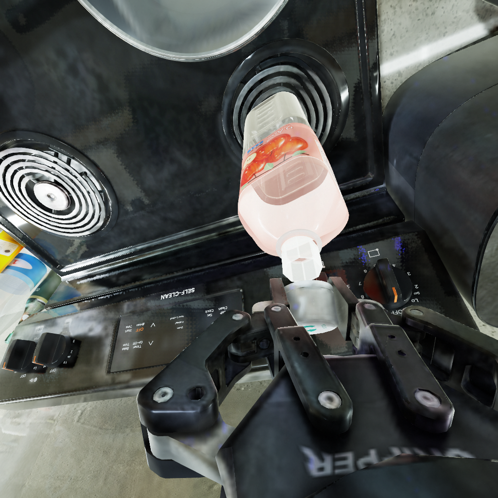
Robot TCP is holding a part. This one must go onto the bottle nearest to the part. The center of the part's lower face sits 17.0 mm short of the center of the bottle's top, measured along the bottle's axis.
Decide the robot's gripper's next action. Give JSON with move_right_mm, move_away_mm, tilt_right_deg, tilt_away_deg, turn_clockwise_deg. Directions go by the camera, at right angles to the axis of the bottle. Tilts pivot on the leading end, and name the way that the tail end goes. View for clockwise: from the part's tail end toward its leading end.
{"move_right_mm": -0.4, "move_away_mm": 0.3, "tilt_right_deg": 1, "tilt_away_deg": -15, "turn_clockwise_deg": 0}
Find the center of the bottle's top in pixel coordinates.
[302, 270]
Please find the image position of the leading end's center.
[306, 290]
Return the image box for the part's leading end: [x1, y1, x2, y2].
[280, 279, 332, 299]
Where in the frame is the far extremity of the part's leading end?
[308, 299]
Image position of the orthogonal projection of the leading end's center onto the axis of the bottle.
[305, 290]
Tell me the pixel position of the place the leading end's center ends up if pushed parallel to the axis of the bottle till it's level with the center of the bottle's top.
[302, 270]
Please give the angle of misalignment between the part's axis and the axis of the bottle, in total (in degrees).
15°
